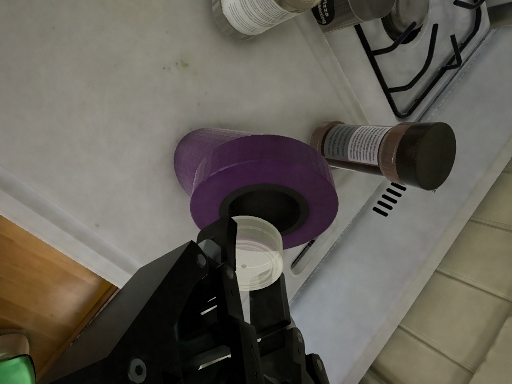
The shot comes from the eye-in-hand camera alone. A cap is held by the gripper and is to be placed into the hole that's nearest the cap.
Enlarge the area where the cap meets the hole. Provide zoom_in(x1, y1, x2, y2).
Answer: zoom_in(180, 140, 380, 340)
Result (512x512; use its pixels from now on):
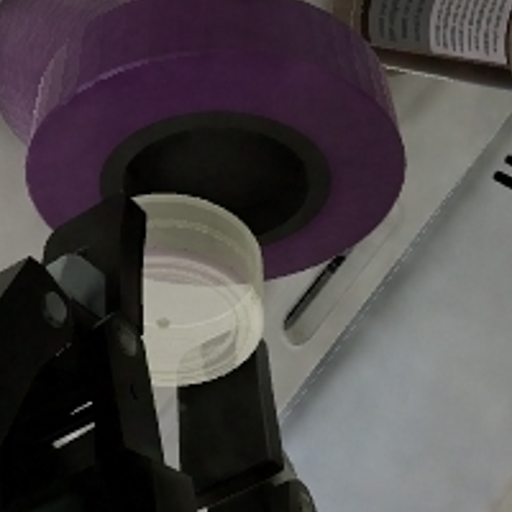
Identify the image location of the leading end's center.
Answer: x=168, y=264
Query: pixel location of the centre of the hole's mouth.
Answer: x=215, y=190
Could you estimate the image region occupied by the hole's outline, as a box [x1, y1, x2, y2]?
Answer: [121, 127, 309, 242]
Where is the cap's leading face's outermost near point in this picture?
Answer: x=167, y=193
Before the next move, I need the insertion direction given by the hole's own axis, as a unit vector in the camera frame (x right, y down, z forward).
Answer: [0.00, -0.75, 0.66]
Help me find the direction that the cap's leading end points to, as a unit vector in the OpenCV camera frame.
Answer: [0.03, -0.59, 0.81]
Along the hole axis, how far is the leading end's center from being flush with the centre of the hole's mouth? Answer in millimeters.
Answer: 22.7 mm
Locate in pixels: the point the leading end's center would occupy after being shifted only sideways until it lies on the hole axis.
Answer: x=217, y=267
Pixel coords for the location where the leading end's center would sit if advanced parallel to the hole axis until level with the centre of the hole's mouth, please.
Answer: x=169, y=187
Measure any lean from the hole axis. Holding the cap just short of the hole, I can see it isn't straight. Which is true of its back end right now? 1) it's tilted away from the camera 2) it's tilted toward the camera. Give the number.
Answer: 2
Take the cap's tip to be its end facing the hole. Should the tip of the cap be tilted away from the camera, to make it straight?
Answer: No
